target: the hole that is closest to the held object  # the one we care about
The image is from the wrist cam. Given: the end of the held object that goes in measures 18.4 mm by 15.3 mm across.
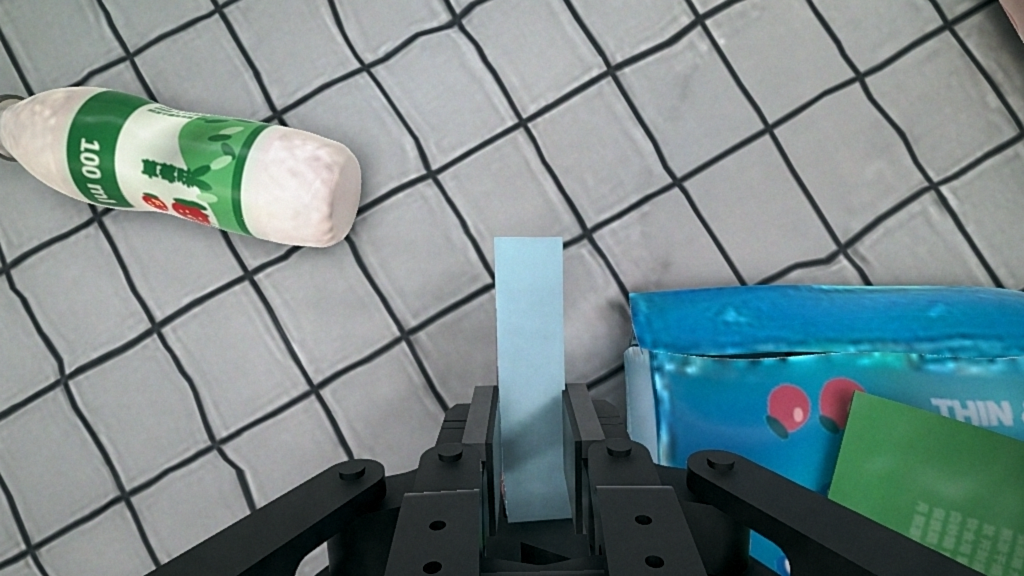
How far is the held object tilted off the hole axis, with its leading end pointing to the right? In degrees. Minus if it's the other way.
-1
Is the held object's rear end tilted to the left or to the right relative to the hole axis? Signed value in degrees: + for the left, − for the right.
-1
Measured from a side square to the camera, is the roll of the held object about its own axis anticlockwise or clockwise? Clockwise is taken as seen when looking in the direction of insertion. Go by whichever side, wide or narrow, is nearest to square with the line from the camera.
Anticlockwise
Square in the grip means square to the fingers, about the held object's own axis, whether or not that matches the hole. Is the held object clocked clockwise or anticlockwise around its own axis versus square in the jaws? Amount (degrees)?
5° anticlockwise
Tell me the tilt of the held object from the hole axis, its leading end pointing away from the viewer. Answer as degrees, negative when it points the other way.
1
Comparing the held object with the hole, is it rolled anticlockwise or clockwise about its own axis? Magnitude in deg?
6° anticlockwise
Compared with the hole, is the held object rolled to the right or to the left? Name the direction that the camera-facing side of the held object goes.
Right
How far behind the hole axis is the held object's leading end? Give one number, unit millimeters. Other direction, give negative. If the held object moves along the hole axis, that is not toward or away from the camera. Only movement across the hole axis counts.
-4.3
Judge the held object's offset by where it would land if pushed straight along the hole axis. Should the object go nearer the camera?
No
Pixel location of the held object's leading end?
[535, 504]
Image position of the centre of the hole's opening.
[535, 500]
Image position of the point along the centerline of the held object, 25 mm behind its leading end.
[533, 421]
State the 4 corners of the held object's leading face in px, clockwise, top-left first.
[501, 491], [561, 487], [571, 517], [505, 522]
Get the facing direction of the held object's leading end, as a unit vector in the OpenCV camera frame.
[0.03, 0.98, 0.20]
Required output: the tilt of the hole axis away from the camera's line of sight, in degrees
59
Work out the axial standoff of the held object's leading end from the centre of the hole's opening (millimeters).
1.4
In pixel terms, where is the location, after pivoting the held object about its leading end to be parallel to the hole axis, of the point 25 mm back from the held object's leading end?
[531, 420]
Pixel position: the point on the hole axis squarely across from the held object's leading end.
[535, 495]
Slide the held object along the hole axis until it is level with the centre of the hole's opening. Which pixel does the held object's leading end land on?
[535, 508]
